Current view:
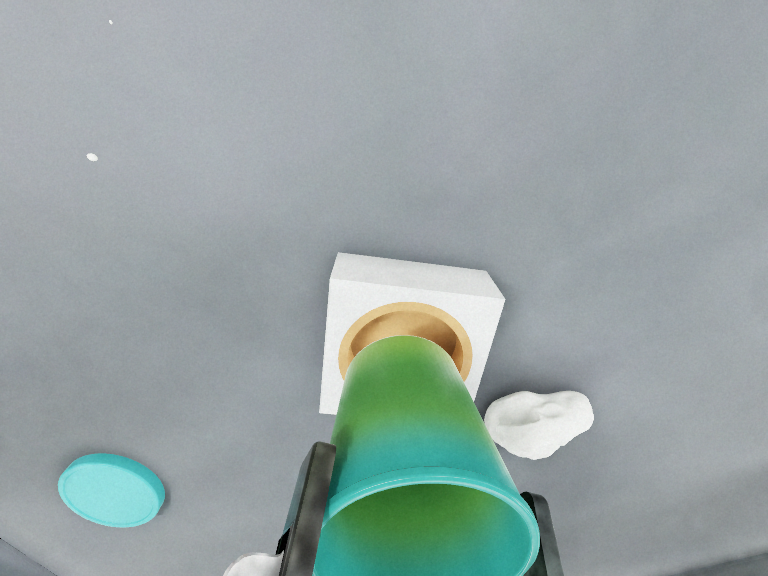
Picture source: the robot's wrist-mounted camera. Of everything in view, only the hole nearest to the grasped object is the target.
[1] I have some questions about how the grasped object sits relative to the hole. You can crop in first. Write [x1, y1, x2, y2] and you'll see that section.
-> [250, 196, 630, 576]
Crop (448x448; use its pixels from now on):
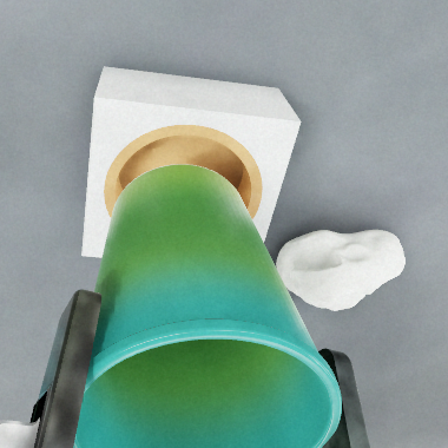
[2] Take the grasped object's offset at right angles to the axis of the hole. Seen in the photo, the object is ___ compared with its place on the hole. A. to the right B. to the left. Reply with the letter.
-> B
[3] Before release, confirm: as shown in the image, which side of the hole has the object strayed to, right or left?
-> Left
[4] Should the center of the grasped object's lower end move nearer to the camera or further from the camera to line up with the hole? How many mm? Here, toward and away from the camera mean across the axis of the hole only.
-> 3.5 mm further
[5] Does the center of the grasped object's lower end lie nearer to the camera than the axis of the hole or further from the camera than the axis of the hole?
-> nearer
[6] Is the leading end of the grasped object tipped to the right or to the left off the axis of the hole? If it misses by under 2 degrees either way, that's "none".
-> none
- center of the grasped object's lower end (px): (178, 217)
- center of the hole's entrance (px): (183, 195)
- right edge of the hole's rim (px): (251, 189)
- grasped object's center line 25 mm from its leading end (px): (183, 264)
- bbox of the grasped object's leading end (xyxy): [113, 162, 242, 266]
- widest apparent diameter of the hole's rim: 136 px
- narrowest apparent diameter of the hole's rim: 112 px
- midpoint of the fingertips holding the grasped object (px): (204, 311)
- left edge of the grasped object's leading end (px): (113, 223)
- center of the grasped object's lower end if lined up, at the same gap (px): (185, 223)
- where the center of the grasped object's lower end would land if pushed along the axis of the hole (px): (175, 189)
